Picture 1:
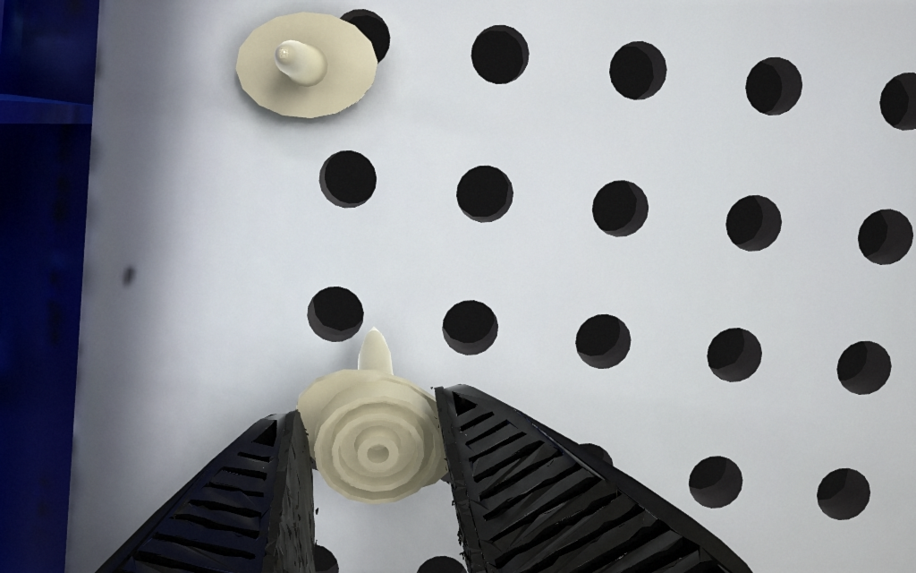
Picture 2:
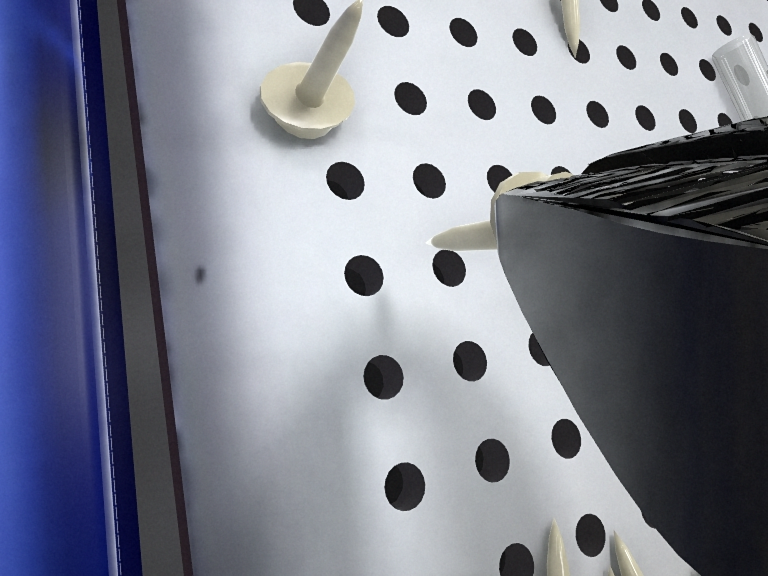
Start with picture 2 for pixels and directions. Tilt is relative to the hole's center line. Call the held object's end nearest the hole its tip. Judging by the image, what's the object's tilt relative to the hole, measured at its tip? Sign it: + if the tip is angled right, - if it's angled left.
-8°

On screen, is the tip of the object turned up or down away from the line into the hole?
up

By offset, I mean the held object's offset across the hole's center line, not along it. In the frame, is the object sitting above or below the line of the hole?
Above

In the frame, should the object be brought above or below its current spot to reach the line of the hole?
Below

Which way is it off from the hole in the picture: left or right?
Right

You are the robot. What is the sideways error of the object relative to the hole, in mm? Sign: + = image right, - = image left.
+6.9 mm
